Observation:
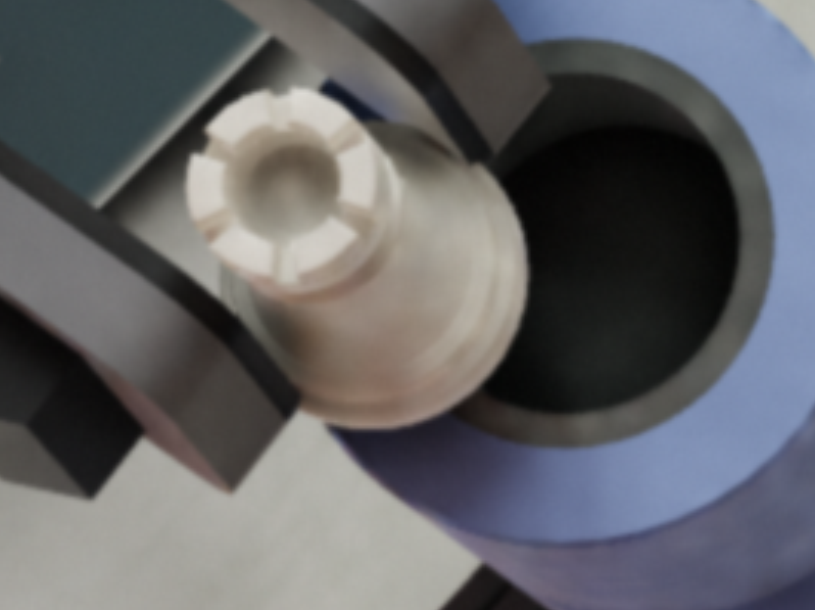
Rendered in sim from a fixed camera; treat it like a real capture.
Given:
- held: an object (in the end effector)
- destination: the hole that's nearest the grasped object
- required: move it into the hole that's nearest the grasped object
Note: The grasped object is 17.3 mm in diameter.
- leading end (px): [378, 280]
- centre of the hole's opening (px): [569, 242]
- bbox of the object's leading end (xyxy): [228, 129, 529, 431]
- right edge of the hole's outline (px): [740, 237]
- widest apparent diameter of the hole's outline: 346 px
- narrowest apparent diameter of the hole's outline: 333 px
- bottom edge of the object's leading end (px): [377, 431]
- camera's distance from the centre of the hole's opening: 59.5 cm
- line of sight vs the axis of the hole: 14°
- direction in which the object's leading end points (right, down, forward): [0.16, 0.21, 0.96]
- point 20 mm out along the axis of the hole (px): [506, 183]
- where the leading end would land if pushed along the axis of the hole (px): [408, 304]
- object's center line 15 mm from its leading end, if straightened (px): [326, 236]
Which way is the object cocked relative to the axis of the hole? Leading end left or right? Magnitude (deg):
1° left
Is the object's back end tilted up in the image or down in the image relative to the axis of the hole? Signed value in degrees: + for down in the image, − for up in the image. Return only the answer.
-1
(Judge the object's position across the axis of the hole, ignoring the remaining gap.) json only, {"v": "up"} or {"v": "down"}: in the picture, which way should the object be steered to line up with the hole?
{"v": "up"}
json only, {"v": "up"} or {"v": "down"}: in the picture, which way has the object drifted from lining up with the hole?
{"v": "down"}
